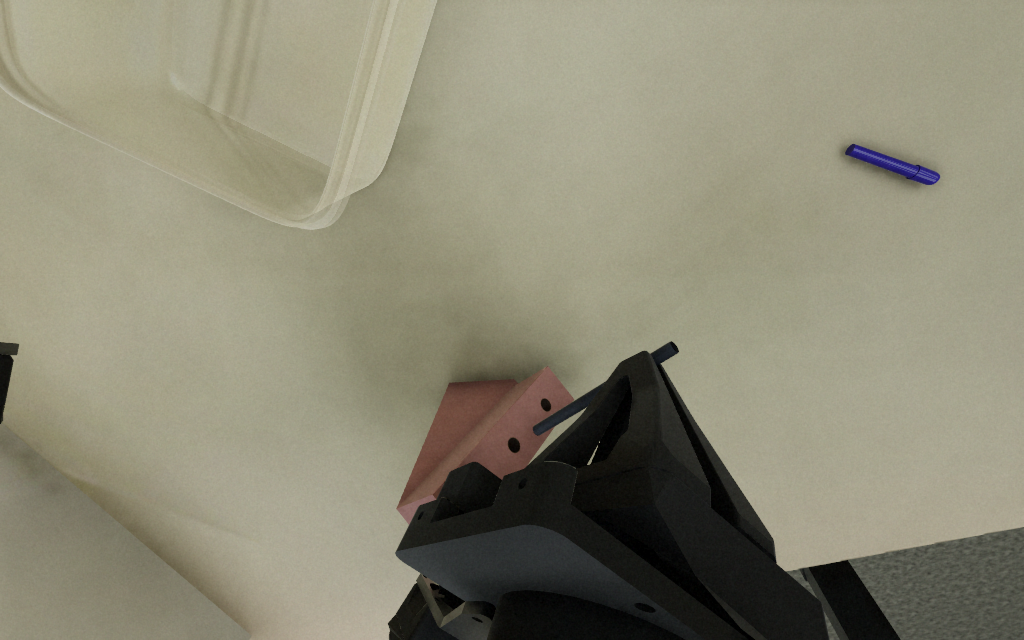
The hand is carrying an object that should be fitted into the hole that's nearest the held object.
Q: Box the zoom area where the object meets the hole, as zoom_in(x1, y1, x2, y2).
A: zoom_in(470, 390, 580, 500)
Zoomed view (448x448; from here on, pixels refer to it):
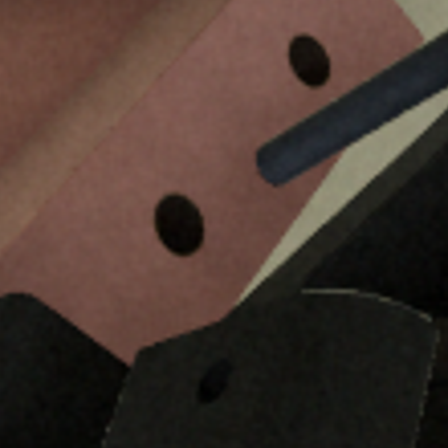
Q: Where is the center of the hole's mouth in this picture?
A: (179, 224)
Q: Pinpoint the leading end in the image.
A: (270, 166)
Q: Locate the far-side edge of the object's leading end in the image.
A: (283, 160)
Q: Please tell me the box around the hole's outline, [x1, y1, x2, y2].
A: [155, 194, 203, 254]
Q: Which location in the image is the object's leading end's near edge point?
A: (257, 171)
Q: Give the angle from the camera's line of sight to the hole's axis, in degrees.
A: 40°
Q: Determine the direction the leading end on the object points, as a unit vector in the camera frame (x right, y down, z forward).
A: [-0.64, 0.55, 0.53]
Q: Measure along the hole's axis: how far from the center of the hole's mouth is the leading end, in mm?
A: 25.3 mm
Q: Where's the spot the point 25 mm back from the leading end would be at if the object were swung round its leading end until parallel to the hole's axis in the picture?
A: (407, 104)
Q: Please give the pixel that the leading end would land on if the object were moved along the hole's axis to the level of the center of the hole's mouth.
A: (153, 219)
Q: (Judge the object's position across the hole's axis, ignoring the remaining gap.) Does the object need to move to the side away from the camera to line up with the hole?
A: Yes
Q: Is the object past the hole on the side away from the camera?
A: No
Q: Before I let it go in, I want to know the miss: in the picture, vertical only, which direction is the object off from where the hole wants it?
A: Up
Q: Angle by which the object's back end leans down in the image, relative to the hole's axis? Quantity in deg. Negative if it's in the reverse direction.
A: -5
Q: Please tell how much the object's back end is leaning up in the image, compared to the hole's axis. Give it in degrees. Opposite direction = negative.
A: +5
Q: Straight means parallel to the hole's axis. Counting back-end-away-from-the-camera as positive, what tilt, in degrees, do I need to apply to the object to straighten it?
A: -8 degrees
